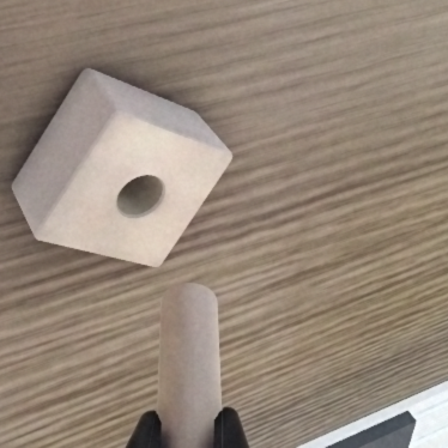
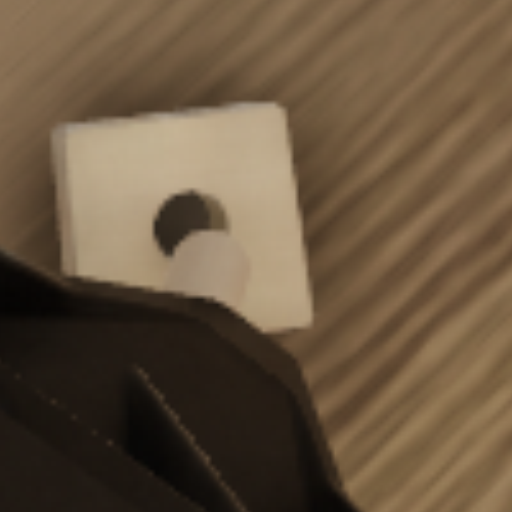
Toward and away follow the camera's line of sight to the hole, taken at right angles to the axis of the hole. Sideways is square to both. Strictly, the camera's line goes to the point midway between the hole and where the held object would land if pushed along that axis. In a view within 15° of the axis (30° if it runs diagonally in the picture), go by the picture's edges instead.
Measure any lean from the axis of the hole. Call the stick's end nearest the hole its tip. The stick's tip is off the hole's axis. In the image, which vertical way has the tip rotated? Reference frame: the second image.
Up

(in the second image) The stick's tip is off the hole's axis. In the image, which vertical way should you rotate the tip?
Down

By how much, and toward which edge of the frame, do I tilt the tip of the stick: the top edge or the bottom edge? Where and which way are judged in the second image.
18° toward the bottom edge

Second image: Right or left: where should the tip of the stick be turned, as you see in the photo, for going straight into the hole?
left

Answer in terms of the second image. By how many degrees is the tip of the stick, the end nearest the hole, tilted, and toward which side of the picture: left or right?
18° to the right

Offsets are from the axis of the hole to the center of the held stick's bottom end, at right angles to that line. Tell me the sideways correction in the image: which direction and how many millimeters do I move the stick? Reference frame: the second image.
Right, 2.2 mm

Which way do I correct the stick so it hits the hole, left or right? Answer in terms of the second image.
right

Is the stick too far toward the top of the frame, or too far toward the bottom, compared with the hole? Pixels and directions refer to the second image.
Too far toward the bottom

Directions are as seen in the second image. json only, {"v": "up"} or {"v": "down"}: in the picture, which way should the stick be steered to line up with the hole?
{"v": "up"}
